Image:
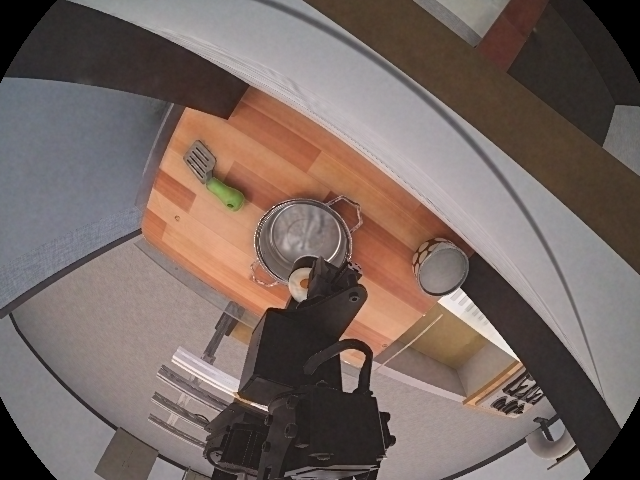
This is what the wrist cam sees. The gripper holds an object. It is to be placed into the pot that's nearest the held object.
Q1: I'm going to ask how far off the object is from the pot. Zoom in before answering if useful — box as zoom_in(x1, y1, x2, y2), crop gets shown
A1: zoom_in(210, 160, 410, 360)
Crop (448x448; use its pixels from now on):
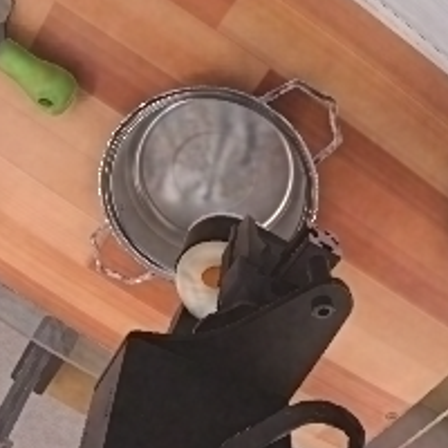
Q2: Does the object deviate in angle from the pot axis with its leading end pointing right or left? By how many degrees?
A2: 0°
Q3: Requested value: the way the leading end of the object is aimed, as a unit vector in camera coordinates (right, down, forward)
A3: [0.07, -0.39, 0.92]
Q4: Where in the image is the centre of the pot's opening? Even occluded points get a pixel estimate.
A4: [206, 196]
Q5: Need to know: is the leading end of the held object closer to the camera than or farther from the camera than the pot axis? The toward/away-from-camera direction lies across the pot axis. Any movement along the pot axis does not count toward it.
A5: Farther
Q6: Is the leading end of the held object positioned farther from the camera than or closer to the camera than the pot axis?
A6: Farther
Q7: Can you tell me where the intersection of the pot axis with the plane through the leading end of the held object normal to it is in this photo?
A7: [193, 237]
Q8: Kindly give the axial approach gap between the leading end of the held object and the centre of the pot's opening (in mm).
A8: 37.6 mm
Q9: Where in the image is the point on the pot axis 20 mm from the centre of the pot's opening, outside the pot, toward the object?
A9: [199, 216]
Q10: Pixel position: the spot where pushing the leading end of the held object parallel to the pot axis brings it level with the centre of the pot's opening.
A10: [240, 209]
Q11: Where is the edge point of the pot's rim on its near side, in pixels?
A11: [230, 92]
